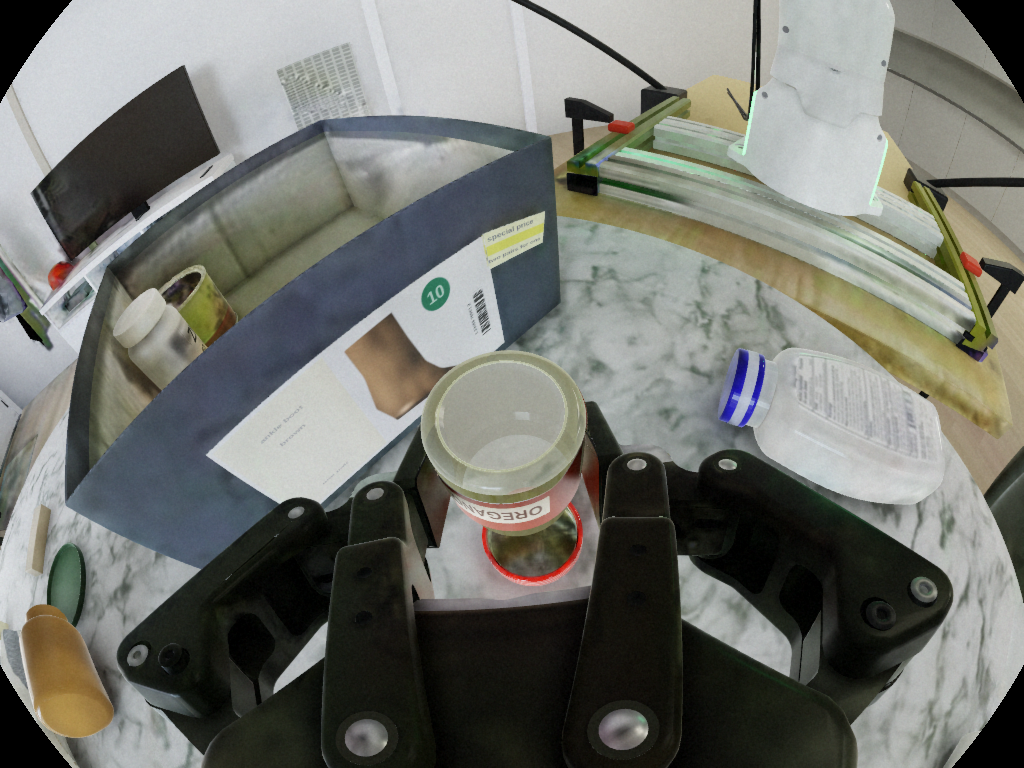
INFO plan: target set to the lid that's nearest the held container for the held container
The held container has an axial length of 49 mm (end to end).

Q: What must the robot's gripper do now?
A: Move the held container 9.1 mm towards the camera. Then slide it straight in.
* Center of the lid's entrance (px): (531, 532)
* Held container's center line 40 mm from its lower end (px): (503, 427)
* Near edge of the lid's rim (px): (545, 575)
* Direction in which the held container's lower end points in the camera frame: [0.10, 0.59, 0.80]
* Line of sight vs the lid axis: 16 degrees
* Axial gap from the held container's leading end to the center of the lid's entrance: 35.4 mm
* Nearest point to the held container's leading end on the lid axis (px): (523, 505)
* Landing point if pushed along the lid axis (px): (526, 513)
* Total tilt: 1 degree
